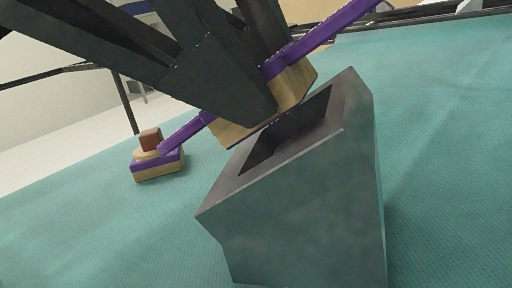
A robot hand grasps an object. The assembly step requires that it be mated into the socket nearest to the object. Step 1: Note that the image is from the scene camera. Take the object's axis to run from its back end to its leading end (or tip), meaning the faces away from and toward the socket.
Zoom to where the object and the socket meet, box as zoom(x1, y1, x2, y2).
zoom(200, 40, 400, 240)
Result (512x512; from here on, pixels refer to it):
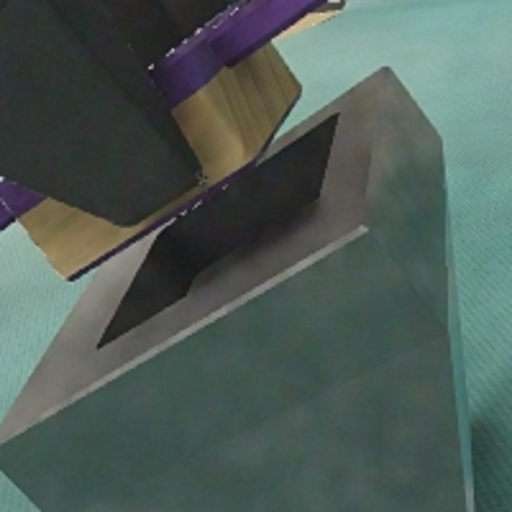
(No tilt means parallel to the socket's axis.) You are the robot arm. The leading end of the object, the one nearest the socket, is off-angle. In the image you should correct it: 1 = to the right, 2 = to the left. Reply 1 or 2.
1
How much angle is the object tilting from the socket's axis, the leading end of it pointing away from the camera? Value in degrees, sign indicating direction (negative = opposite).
-4
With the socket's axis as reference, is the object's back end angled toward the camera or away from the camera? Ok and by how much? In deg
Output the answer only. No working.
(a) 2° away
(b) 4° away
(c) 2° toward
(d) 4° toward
b
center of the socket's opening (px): [222, 225]
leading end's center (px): [191, 185]
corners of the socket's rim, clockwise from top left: [159, 231], [340, 109], [314, 217], [92, 353]
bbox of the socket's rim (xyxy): [92, 109, 340, 353]
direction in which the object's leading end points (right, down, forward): [0.60, 0.78, 0.17]
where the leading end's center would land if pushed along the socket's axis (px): [223, 224]
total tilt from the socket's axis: 5°
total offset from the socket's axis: 0 mm
